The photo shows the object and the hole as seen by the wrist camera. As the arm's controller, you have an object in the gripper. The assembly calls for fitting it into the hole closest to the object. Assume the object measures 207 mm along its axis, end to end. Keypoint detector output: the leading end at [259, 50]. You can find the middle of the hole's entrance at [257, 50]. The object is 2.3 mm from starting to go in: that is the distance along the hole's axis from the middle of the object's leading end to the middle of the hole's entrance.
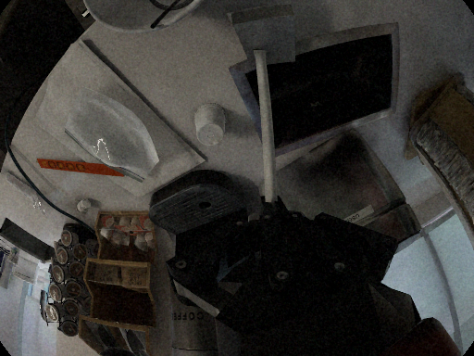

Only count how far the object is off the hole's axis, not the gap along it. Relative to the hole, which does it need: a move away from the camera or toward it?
away
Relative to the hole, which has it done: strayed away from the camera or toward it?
toward
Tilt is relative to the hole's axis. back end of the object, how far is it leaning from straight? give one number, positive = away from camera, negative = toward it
-4°
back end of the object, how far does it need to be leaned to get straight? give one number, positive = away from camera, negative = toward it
+4°
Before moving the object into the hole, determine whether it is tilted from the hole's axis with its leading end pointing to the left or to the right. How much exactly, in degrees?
1 degree right
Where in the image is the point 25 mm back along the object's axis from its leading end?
[261, 69]
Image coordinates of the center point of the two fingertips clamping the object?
[268, 206]
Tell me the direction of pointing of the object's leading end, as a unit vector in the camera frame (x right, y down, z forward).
[-0.04, -1.00, 0.08]
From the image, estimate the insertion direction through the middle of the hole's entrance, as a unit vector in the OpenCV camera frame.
[-0.07, -1.00, 0.01]
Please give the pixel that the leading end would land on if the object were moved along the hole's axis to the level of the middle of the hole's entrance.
[259, 48]
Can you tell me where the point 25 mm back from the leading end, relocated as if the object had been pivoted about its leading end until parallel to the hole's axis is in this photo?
[262, 70]
